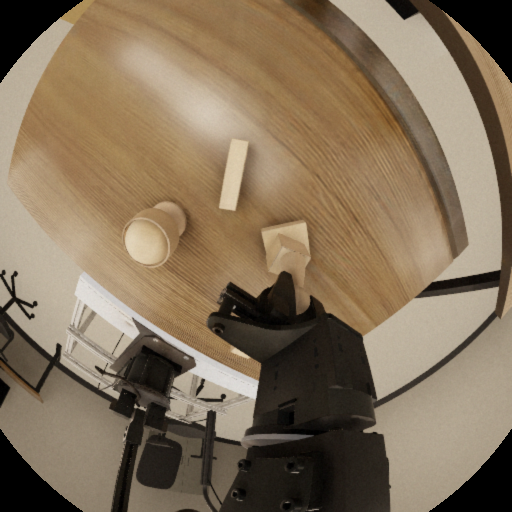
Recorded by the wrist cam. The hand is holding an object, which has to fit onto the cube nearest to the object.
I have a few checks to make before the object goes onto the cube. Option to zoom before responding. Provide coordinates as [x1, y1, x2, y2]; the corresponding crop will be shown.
[230, 200, 360, 330]
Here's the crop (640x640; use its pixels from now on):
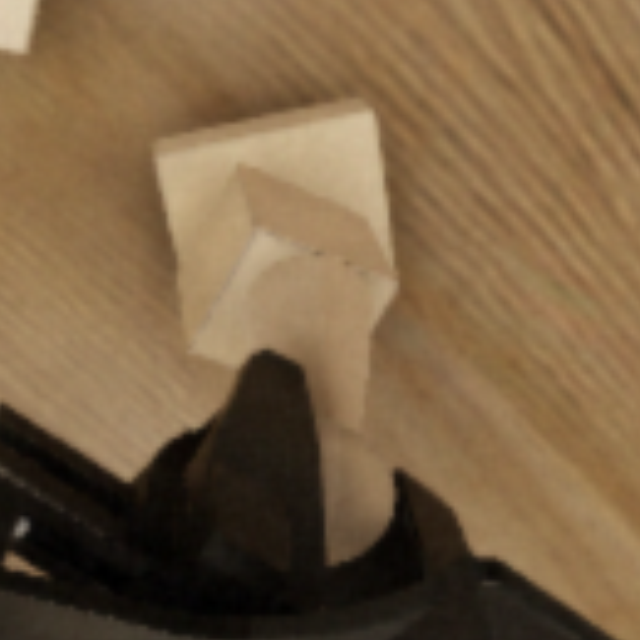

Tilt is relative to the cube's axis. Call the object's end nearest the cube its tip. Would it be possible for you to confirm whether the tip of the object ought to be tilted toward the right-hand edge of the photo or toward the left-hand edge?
It ought to be tilted toward the left-hand edge.

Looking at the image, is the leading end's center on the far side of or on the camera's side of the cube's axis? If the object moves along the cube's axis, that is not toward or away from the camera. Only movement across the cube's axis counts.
Camera's side

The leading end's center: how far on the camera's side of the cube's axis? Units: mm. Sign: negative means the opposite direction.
2

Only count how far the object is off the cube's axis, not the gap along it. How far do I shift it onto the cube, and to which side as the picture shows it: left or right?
3 mm to the left

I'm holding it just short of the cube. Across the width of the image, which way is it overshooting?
To the right.
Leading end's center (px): (307, 311)
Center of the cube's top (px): (293, 319)
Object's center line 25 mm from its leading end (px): (315, 391)
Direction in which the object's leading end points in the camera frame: [0.09, -0.50, 0.86]
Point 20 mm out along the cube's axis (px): (311, 381)
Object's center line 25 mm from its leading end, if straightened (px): (332, 390)
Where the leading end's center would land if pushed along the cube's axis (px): (306, 306)
